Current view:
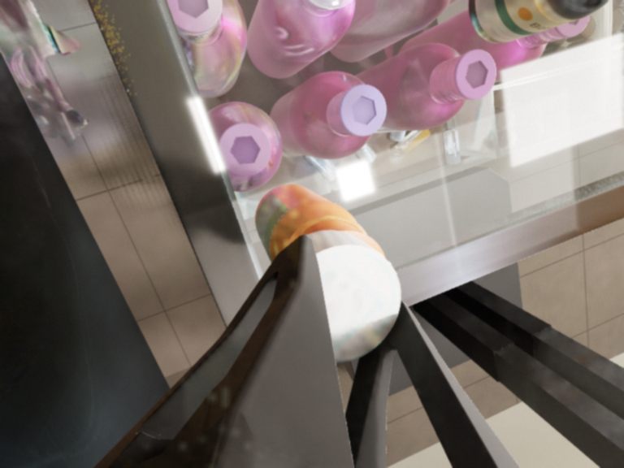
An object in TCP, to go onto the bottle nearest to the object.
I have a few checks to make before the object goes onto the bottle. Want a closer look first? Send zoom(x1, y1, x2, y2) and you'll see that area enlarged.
zoom(150, 140, 450, 440)
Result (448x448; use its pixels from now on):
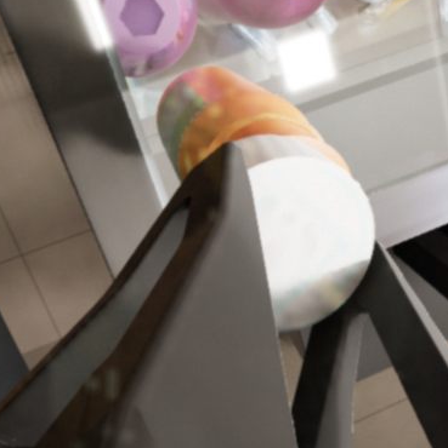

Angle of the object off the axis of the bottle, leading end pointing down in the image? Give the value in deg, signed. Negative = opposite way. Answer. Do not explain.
0

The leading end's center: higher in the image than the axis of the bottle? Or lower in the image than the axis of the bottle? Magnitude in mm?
higher, 3.2 mm

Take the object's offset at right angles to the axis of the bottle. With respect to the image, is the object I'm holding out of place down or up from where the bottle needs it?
up
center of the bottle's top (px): (289, 203)
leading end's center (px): (260, 215)
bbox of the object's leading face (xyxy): [176, 133, 338, 292]
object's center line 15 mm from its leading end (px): (281, 240)
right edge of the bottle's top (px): (354, 197)
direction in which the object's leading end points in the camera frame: [-0.26, -0.25, 0.93]
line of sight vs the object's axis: 28°
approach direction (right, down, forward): [-0.25, -0.25, 0.94]

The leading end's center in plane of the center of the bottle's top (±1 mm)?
no
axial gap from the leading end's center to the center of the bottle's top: 13.4 mm
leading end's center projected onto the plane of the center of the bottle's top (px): (246, 196)
